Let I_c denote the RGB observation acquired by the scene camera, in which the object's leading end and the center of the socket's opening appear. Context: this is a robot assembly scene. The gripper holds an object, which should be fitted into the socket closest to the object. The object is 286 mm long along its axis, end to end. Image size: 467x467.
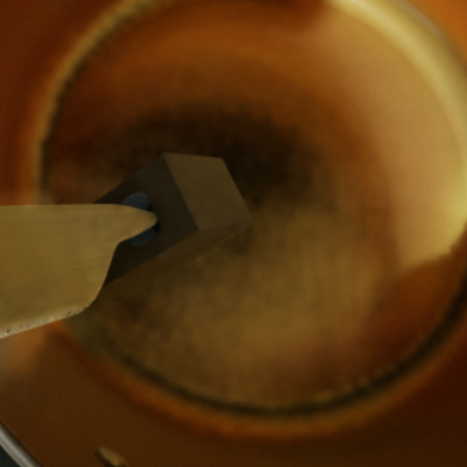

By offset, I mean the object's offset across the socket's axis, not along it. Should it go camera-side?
No.
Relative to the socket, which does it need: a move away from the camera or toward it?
away
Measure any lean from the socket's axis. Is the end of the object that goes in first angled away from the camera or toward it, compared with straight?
away
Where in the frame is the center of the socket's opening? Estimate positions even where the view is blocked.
[137, 219]
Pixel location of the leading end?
[149, 220]
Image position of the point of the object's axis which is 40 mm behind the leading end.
[54, 230]
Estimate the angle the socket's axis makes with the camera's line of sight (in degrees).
36.1°
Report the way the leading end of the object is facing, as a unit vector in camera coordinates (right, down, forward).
[0.48, 0.00, 0.88]
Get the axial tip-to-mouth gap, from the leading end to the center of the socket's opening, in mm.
1.4 mm
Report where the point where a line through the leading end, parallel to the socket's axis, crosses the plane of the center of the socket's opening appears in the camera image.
[152, 220]
